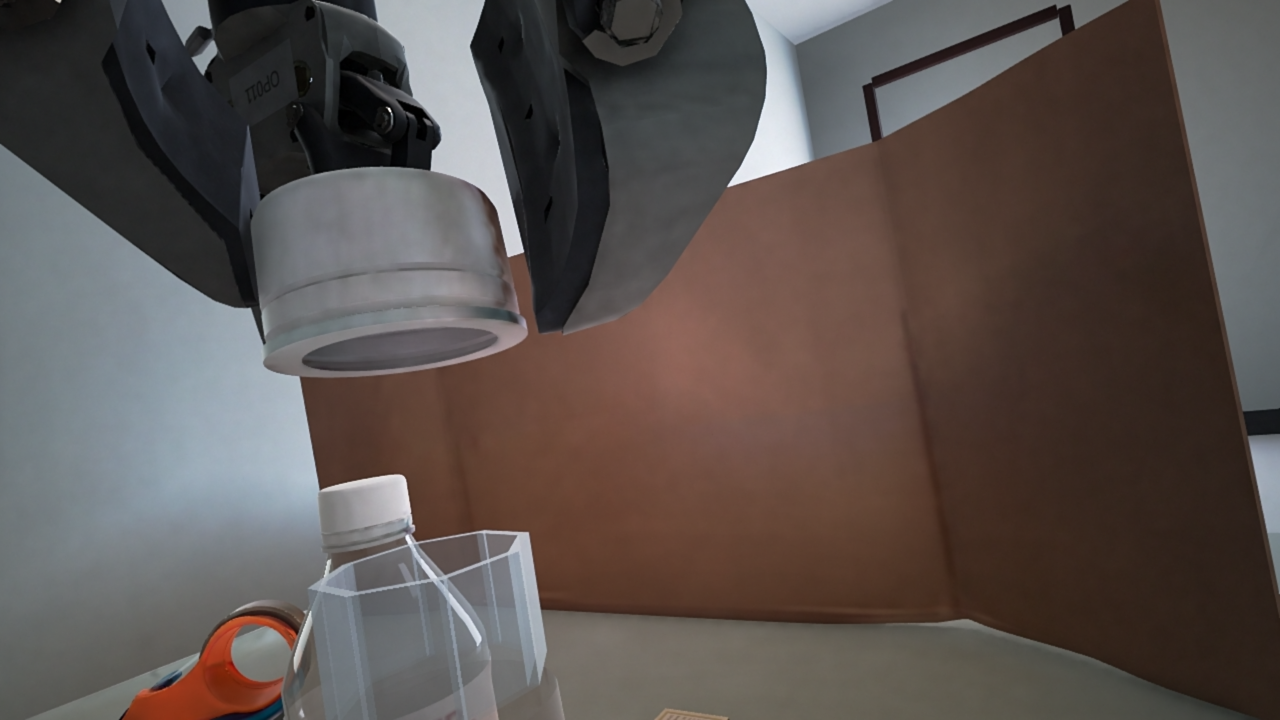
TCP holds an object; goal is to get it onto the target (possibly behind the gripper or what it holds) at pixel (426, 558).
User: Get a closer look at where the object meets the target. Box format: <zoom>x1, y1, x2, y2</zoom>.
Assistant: <zoom>80, 60, 670, 650</zoom>
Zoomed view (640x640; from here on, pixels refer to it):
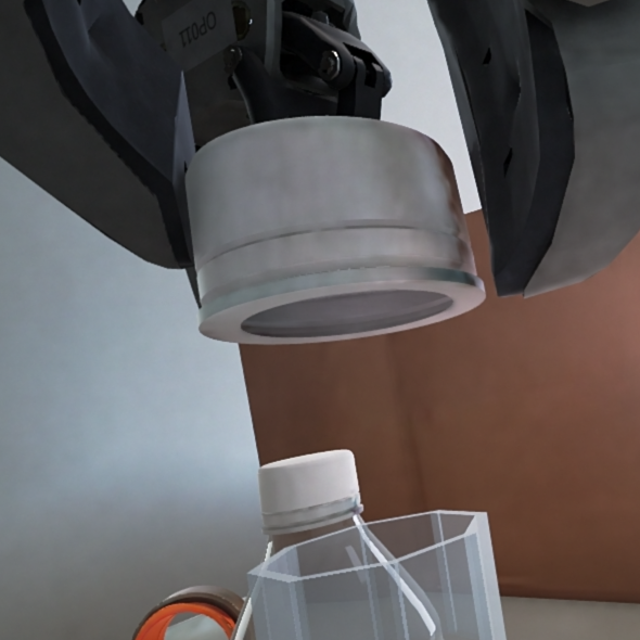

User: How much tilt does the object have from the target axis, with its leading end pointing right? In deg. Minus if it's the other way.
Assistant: 0
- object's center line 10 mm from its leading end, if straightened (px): (340, 237)
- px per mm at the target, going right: 9.0
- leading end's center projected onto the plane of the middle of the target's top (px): (384, 533)
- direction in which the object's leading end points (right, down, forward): [0.19, 0.97, -0.13]
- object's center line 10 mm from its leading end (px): (341, 239)

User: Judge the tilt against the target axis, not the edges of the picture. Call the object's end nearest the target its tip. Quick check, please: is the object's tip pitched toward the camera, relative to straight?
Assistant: Yes

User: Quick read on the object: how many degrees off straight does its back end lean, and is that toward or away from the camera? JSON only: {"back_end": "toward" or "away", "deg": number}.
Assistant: {"back_end": "away", "deg": 6}
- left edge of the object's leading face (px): (201, 334)

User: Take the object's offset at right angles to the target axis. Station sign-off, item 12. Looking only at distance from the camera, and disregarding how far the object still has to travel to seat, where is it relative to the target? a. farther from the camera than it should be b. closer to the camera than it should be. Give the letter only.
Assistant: a
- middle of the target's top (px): (375, 540)
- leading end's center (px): (351, 315)
